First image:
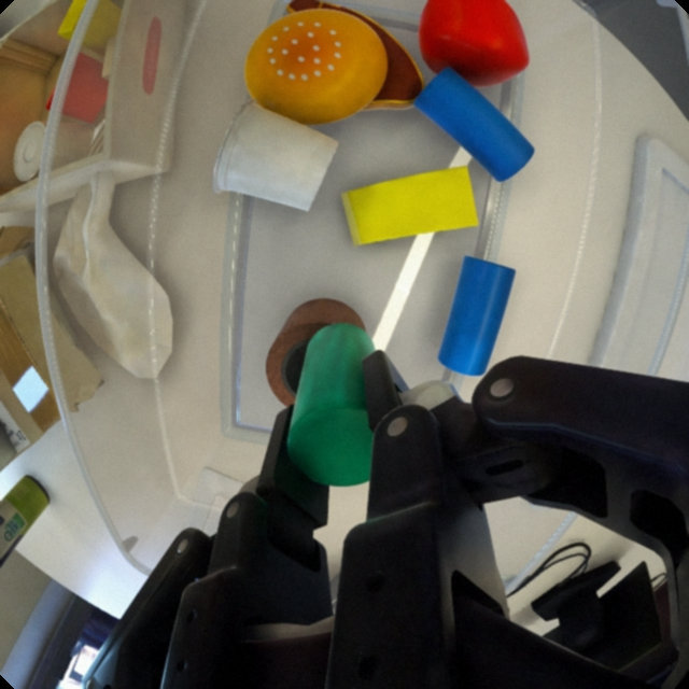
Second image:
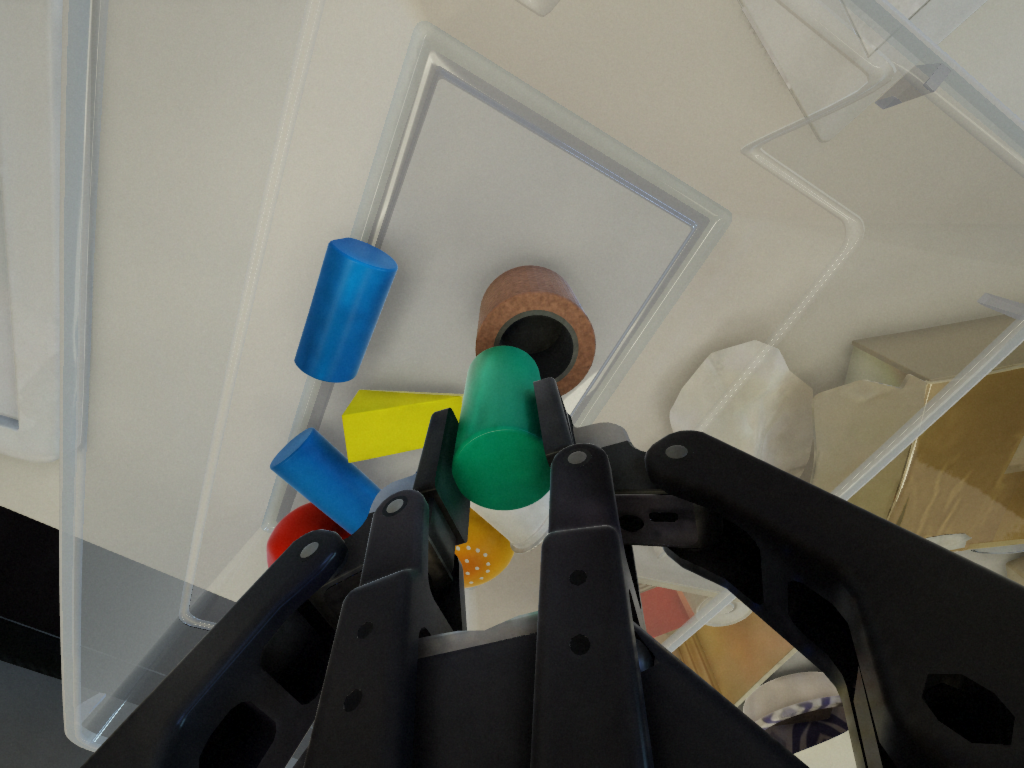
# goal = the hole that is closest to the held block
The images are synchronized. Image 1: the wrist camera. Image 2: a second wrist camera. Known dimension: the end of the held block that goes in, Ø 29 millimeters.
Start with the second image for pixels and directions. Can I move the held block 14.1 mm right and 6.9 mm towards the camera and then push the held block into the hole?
Yes. It's already straight, so go ahead.
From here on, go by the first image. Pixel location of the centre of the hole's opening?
(318, 373)
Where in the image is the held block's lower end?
(341, 354)
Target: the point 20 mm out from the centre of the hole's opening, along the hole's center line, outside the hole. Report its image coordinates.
(315, 395)
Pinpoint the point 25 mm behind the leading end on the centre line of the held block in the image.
(341, 383)
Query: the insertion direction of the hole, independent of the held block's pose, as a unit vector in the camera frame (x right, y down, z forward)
[0.00, -0.36, 0.93]
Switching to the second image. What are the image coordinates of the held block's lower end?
(503, 377)
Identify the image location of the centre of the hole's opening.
(535, 351)
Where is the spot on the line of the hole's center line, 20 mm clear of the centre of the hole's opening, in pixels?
(540, 373)
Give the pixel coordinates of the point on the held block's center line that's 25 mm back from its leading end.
(503, 409)
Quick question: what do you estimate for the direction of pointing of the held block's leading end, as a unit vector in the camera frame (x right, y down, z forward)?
[-0.02, -0.46, 0.89]
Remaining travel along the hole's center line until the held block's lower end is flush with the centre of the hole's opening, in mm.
6.7 mm
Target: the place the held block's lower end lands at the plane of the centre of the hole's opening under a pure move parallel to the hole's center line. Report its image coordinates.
(503, 370)
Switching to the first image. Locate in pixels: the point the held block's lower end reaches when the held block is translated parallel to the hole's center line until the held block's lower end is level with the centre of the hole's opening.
(341, 349)
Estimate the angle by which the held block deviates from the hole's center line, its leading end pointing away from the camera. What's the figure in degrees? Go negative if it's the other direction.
-1
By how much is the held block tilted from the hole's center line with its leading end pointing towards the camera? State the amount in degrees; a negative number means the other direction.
+1
